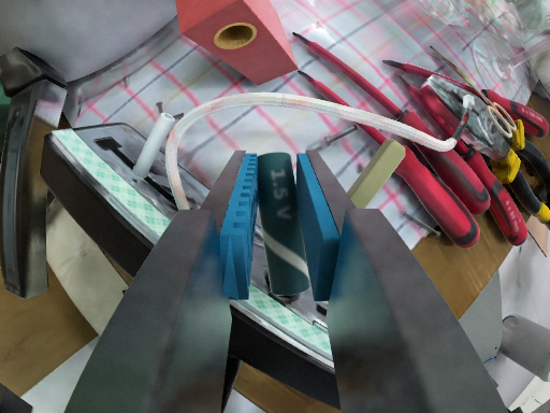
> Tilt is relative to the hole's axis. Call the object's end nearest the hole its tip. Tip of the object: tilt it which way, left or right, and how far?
7° to the left
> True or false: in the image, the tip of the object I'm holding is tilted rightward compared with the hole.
True
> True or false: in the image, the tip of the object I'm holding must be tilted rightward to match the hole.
False
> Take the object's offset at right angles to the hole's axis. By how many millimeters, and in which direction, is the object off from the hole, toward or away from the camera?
1.7 mm toward the camera
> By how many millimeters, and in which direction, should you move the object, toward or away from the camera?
1.7 mm away from the camera
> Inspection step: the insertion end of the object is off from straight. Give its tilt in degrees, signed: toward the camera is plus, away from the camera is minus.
-5°
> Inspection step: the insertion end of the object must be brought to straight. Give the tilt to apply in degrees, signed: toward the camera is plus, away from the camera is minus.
5°
